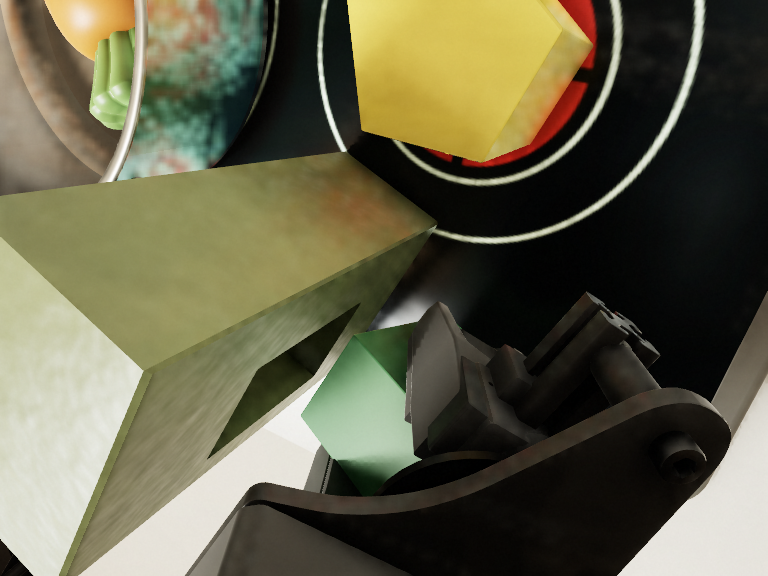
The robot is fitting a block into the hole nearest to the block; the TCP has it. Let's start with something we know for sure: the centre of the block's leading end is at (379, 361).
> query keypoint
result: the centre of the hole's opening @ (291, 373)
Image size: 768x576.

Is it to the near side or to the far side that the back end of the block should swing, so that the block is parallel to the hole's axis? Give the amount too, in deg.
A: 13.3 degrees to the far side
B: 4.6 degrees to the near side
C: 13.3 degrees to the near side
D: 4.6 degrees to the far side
A
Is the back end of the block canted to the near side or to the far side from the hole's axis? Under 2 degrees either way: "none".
near side
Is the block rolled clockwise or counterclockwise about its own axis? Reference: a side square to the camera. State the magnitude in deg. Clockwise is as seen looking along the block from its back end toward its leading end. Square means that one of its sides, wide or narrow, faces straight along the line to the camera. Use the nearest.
34.1 degrees counterclockwise
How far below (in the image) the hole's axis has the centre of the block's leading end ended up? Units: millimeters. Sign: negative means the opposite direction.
-15.3
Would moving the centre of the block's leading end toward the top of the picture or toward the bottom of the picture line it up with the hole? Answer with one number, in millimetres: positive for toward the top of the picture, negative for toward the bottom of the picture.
-15.3
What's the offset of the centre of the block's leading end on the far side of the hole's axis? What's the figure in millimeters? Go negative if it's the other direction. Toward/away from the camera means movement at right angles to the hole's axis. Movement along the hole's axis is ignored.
11.3
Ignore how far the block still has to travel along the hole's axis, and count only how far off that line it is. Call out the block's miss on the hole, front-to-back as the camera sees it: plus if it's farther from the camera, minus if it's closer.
+11.3 mm
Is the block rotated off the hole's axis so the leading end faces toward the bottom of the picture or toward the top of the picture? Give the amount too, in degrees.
8.8 degrees up
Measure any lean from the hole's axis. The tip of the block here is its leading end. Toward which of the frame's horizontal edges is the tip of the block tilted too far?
Toward the top edge
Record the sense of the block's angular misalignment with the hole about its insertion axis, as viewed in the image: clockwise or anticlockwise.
clockwise
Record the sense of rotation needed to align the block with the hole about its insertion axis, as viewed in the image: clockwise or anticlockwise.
anticlockwise
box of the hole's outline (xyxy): [206, 300, 362, 460]
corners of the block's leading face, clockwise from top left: (353, 333), (448, 314), (397, 381), (298, 415)
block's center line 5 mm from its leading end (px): (392, 375)
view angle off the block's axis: 70.6 degrees
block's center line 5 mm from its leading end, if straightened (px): (394, 374)
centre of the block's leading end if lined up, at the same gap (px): (331, 409)
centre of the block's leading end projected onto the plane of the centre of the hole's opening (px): (341, 329)
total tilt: 15.9 degrees
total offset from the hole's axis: 19.0 mm
